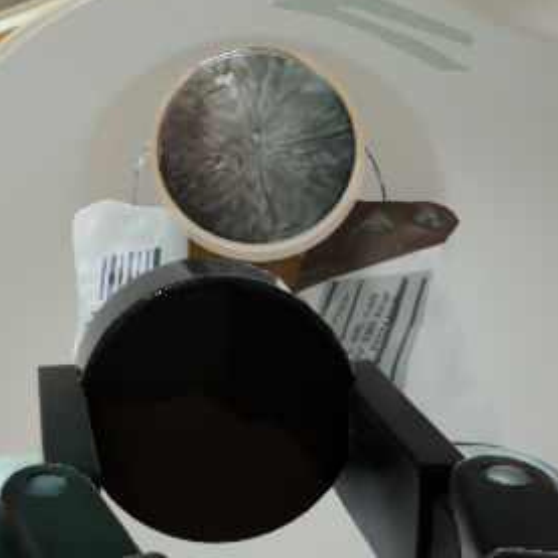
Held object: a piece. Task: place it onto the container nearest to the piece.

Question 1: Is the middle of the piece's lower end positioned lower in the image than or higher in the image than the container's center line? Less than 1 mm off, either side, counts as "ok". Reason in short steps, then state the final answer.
Leading end at (202, 384), container at (253, 151)
Gap along the axis ≈ 41.8 mm
Pushed straight on, it lands at (211, 316)
Its miss has a component of 167.5 px toward the bottom of the picture
Scale that way ≈ 4.7 px/mm
Offset = 167.5 / 4.7 = 35.6 mm
=> lower

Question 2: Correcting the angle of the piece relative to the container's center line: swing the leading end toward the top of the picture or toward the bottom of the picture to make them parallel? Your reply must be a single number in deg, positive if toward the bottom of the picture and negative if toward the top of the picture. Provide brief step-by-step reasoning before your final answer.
Leading end at (202, 384)
10 mm back along its center line: (215, 408)
If it were straight, that would be at (200, 405)
The difference has a component of 1.6 px toward the bottom of the picture
At about 6.02 px/mm, that's 1.6 / 6.02 = 0.3 mm
Its rear end leans asin(0.3 / 10) = 2° that way, so its leading end points toward the top of the picture
=> +2

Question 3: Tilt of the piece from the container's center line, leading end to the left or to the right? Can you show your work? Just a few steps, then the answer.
Leading end at (202, 384)
10 mm back along its center line: (215, 408)
If it were straight, that would be at (200, 405)
The difference has a component of 15.0 px to the right
At about 6.43 px/mm, that's 15.0 / 6.43 = 2.3 mm
Its rear end leans asin(2.3 / 10) = 13° that way, so its leading end points to the left
=> left

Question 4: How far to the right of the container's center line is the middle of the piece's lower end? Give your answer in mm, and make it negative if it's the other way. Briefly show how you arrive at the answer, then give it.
Leading end at (202, 384), container at (253, 151)
Gap along the axis ≈ 41.8 mm
Pushed straight on, it lands at (211, 316)
Its miss has a component of 37.5 px to the left
Scale that way ≈ 4.93 px/mm
Offset = 37.5 / 4.93 = 7.6 mm
=> -7.6
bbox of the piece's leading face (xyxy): [71, 256, 334, 507]
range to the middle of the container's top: 20.3 cm
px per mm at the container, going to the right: 5.0
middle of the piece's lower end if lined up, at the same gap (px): (256, 178)
